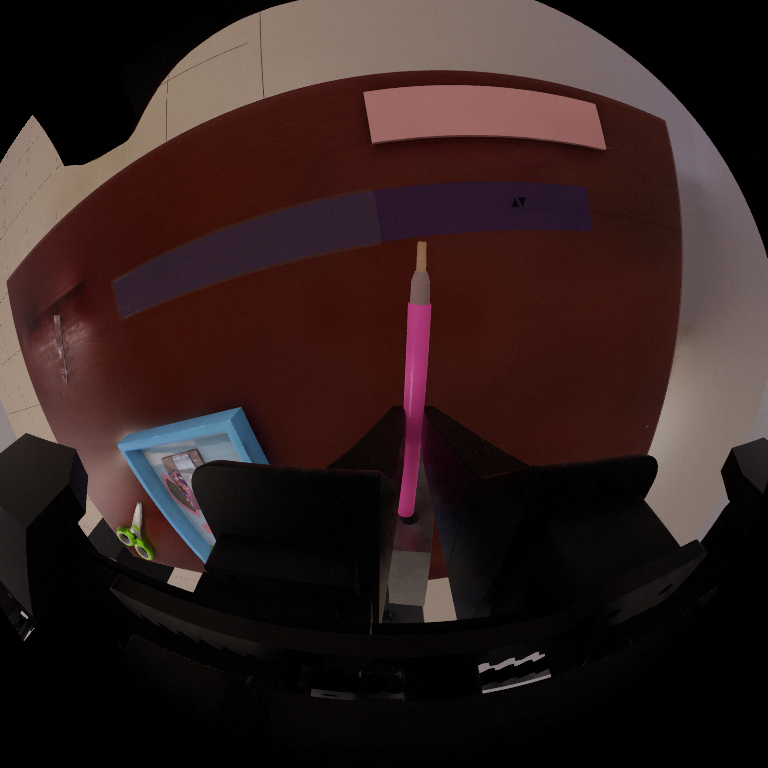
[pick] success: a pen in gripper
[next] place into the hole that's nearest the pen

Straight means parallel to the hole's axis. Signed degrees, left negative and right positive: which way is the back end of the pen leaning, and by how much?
+3.2°

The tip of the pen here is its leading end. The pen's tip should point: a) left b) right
b

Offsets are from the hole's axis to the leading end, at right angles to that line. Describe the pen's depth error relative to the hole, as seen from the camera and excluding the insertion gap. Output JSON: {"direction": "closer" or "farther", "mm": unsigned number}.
{"direction": "farther", "mm": 2.0}

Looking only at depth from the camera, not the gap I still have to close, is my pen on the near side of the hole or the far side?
It's on the far side.

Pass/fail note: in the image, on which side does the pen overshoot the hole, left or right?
Left

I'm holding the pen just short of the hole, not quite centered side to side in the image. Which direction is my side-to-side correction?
Rightward.

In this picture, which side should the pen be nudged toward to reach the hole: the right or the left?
It should be nudged toward the right.
